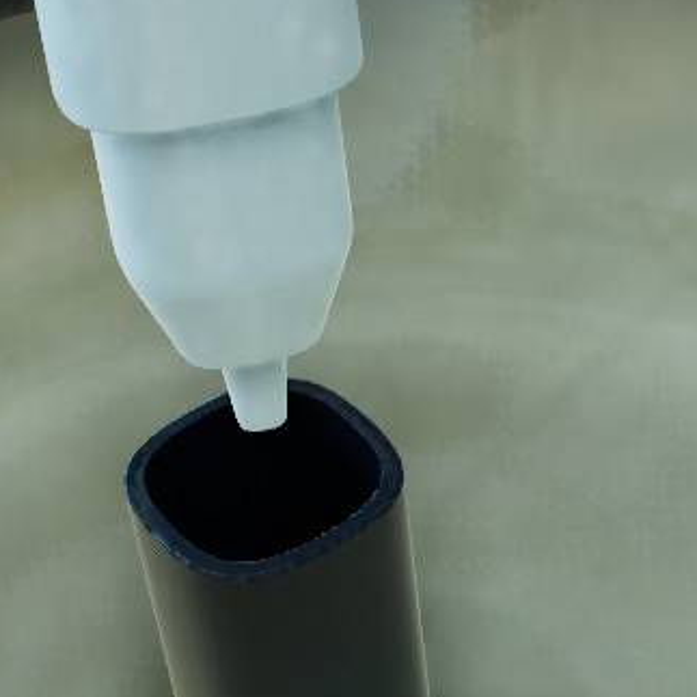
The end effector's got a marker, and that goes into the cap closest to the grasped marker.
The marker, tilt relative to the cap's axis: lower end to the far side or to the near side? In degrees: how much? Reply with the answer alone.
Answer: Near side, 12°
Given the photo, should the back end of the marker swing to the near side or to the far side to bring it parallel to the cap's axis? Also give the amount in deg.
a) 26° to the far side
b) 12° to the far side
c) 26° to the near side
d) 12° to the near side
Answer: d
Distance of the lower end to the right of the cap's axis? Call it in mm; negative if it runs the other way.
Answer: 0.6
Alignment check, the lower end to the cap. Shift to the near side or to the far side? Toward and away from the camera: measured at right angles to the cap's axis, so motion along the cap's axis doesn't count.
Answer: Far side
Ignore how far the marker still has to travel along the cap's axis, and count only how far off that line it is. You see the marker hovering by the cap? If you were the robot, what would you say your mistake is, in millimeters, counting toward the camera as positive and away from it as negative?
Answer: +4.2 mm
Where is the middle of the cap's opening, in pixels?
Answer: (262,474)
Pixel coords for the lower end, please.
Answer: (263,425)
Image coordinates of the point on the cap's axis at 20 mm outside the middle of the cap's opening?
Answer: (224,249)
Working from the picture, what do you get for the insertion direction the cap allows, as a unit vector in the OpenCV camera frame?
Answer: [0.09, 0.69, 0.72]
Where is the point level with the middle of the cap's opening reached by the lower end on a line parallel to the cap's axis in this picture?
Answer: (278,514)
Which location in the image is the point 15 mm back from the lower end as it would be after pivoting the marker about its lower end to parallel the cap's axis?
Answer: (234,246)
